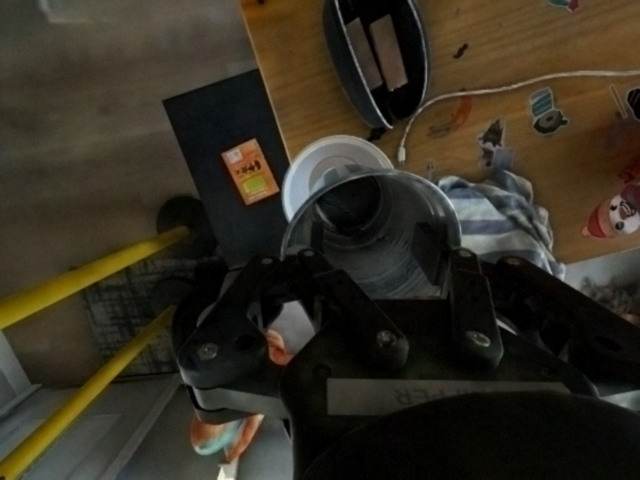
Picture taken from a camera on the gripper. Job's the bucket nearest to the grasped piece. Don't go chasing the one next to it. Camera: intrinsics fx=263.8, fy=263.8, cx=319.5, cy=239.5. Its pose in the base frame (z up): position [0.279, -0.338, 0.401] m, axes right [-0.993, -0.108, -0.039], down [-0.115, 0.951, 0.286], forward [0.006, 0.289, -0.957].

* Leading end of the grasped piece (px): (346, 198)
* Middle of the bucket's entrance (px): (339, 198)
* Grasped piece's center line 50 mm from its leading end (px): (352, 215)

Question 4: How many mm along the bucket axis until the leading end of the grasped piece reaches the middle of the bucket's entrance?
Unclear when looking along the axis: probably 0 to 22 mm. A look from the side would help.
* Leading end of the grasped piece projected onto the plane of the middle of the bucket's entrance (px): (345, 197)

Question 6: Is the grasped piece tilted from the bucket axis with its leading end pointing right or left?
Left

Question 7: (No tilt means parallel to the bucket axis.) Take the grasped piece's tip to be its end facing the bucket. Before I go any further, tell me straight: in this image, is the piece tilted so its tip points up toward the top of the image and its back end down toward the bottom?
Yes

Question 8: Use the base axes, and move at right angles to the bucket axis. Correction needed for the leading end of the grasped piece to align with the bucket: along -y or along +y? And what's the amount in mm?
+y, 1 mm

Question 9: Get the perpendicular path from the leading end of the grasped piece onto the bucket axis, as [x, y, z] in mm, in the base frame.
[5.8, 1.4, 0.0]

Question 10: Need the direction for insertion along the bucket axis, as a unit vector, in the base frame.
[0.00, 0.00, -1.00]

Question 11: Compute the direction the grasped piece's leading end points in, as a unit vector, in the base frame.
[0.06, -0.14, -0.99]

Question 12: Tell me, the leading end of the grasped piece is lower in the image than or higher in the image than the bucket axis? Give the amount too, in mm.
Higher, 1 mm

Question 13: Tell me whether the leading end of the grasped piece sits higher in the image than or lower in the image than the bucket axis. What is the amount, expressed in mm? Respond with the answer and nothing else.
Higher, 1 mm
